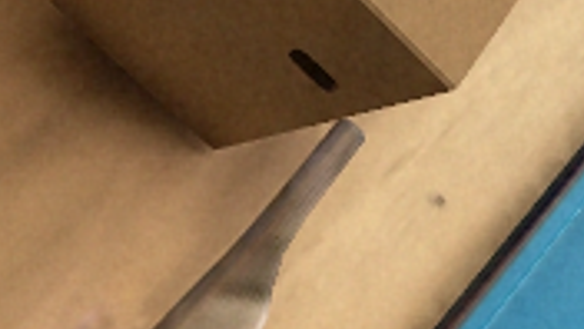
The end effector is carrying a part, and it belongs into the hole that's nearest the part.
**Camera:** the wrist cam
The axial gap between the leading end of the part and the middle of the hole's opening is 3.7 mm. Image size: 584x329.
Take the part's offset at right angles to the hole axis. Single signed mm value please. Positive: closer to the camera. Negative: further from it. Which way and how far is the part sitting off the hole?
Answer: 3.5

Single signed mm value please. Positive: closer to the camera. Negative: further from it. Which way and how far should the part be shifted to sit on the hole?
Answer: -3.5

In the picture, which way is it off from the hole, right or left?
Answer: right

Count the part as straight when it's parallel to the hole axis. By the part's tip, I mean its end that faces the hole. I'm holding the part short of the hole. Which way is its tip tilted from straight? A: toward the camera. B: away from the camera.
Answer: A

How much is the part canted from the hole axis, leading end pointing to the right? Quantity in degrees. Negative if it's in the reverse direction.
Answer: 0

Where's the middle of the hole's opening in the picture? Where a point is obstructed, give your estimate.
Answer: (313, 71)

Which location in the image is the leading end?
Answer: (355, 124)

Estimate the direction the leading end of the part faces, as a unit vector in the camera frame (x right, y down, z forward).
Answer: [0.60, -0.77, 0.19]

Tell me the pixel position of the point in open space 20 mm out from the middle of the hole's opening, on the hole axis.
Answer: (203, 214)

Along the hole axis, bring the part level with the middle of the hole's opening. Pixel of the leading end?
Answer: (374, 97)
